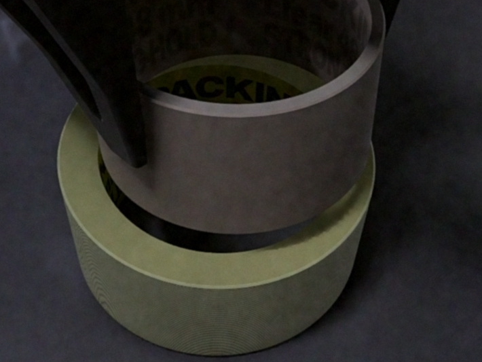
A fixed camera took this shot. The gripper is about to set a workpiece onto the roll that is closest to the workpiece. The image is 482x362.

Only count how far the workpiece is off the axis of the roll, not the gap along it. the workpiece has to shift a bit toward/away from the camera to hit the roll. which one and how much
toward, 3.3 mm
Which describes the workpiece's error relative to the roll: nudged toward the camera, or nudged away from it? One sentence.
It's nudged away from the camera.
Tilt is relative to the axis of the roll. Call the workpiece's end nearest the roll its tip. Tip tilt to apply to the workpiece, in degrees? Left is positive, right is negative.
+3°
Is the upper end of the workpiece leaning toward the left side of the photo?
Yes
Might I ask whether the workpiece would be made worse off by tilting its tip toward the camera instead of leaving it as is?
Yes
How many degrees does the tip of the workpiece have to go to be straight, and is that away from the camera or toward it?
6°, away from the camera
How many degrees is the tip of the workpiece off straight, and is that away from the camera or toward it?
6°, toward the camera
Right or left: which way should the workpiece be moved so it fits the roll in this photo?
left
